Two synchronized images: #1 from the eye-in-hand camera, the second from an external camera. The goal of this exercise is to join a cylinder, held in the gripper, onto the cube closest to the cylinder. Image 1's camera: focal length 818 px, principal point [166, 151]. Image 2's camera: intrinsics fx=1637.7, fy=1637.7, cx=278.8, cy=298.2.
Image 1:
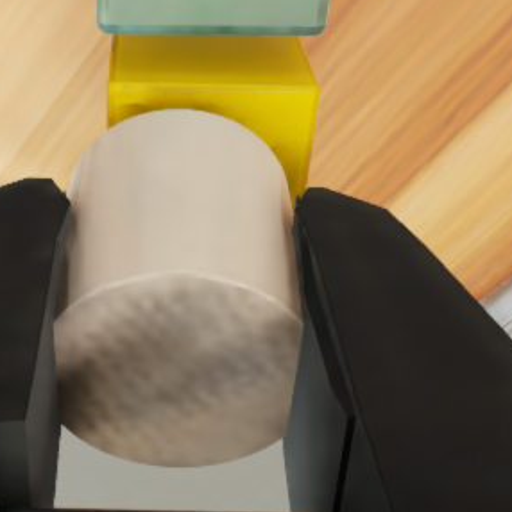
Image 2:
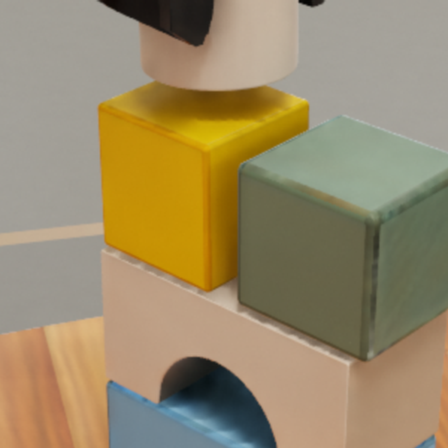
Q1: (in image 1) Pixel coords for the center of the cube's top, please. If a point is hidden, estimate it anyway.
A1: [207, 178]
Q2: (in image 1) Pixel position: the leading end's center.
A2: [178, 201]
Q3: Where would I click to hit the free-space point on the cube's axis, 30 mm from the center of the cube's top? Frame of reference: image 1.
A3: [223, 332]
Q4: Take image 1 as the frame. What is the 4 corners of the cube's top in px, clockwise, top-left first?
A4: [104, 83], [324, 89], [298, 261], [104, 257]
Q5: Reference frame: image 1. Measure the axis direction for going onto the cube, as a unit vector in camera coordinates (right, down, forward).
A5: [-0.01, -0.51, 0.86]
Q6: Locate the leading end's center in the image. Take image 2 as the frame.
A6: [219, 64]
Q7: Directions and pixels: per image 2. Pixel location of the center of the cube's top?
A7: [204, 100]
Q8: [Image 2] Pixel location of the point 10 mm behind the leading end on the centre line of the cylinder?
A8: [218, 11]
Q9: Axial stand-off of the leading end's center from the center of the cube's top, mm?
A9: 6 mm
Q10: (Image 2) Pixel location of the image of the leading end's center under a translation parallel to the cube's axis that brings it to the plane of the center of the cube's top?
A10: [219, 93]
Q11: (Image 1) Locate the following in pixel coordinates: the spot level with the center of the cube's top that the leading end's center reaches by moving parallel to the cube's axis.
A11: [177, 178]
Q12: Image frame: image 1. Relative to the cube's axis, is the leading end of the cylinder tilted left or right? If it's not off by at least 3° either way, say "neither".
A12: neither
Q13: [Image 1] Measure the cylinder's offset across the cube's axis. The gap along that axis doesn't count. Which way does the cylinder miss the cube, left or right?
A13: left
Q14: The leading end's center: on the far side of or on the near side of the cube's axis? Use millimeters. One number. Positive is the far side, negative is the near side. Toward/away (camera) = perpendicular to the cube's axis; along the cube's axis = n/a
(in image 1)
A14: 0
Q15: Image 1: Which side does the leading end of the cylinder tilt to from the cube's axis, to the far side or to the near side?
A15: near side
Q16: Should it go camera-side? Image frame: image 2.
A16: Yes.
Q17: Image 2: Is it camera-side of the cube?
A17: No.
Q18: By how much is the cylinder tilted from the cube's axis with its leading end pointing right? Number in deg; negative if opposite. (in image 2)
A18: 1
